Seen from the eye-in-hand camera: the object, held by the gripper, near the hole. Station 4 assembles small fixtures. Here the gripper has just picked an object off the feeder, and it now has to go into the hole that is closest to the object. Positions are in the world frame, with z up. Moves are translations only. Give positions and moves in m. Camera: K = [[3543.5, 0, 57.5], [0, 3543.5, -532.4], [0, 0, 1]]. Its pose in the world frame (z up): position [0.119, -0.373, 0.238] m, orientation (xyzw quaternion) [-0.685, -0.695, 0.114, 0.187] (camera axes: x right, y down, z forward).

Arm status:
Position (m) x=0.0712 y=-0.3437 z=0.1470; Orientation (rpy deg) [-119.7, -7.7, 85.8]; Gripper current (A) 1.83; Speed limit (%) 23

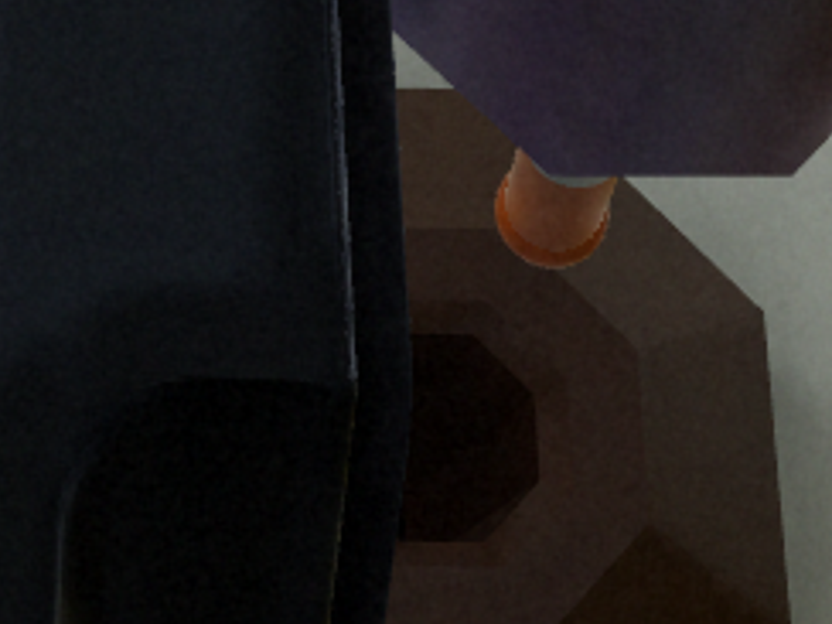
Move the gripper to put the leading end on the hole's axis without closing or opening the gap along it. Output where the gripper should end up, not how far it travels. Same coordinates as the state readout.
x=0.0714 y=-0.3380 z=0.1470
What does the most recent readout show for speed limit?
23%
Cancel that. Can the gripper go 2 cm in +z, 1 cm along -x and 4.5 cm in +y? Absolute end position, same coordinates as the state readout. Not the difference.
x=0.0612 y=-0.2987 z=0.1670
